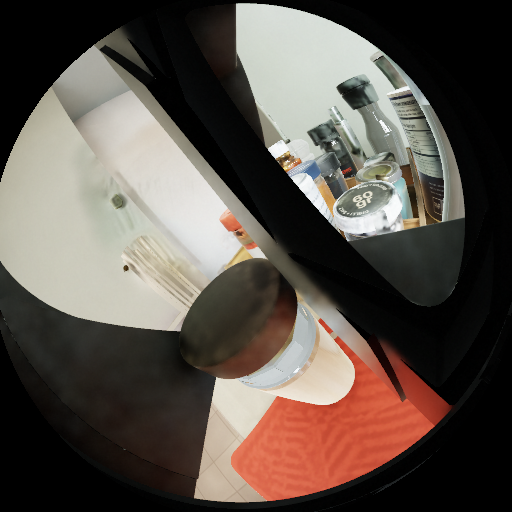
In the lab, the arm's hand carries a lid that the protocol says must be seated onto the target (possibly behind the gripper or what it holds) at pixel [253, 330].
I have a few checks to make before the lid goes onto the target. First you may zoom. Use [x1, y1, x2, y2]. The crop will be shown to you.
[180, 250, 340, 410]
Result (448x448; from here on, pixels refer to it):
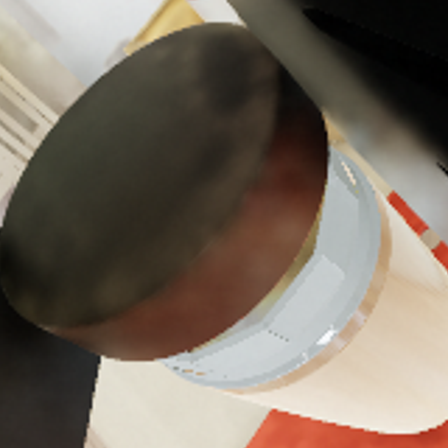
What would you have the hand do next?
It's lined up and straight, so push it straight on.
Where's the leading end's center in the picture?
(173, 200)
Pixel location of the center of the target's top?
(204, 224)
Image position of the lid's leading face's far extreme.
(109, 149)
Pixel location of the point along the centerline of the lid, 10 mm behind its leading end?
(127, 164)
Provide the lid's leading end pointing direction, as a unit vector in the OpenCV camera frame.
[0.59, 0.68, 0.43]
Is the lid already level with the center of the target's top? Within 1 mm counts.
no
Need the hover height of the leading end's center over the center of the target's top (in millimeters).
7.3 mm
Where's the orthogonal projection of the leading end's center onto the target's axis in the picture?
(174, 201)
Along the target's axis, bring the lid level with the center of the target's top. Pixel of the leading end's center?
(203, 223)
